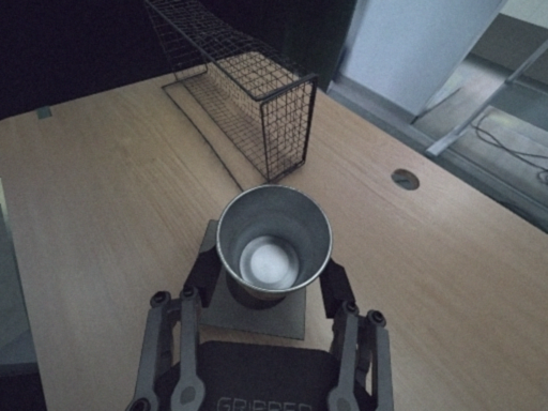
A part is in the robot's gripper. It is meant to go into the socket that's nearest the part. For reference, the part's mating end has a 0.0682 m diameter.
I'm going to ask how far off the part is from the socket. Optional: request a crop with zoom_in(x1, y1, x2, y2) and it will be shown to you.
zoom_in(190, 200, 350, 360)
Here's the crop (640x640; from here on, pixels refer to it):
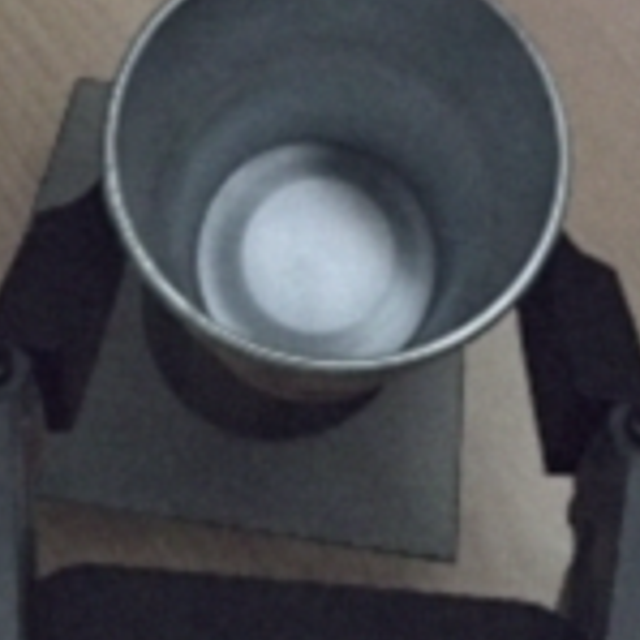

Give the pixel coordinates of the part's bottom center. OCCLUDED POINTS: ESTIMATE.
[317, 254]

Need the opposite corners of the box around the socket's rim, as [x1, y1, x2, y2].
[141, 159, 414, 440]

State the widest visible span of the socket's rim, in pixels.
283 px

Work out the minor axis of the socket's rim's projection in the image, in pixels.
272 px

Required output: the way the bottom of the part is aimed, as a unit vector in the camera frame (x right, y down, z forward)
[-0.06, 0.52, 0.85]

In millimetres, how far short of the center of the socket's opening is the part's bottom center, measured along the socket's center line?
Unclear when looking along the axis: roughly 0 to 17 mm. A look from the side would settle it.

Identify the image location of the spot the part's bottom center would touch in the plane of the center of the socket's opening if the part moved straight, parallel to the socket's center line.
[315, 267]

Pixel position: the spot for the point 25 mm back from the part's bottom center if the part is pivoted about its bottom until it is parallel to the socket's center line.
[322, 225]

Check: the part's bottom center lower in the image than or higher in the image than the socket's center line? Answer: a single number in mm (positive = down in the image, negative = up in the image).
-5.3

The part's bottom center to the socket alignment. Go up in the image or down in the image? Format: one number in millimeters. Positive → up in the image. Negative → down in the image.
-5.3
